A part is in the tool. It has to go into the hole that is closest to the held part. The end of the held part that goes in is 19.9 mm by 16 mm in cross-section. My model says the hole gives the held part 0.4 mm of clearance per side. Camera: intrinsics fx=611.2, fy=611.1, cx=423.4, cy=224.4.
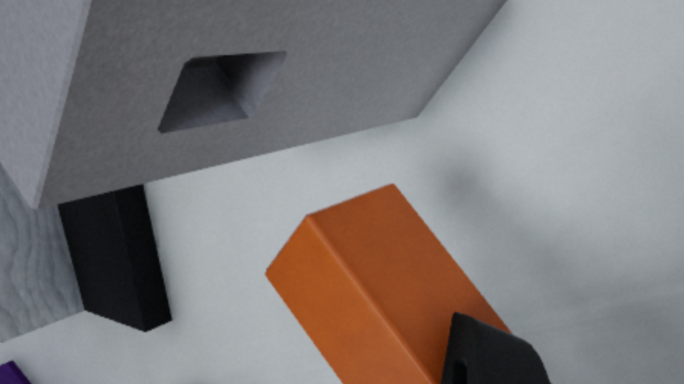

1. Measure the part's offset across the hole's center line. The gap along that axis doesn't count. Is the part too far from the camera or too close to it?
Too close to the camera, by 3.6 mm.
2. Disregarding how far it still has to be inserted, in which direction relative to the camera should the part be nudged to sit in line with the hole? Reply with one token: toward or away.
away
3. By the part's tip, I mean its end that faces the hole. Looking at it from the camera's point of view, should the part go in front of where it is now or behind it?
behind
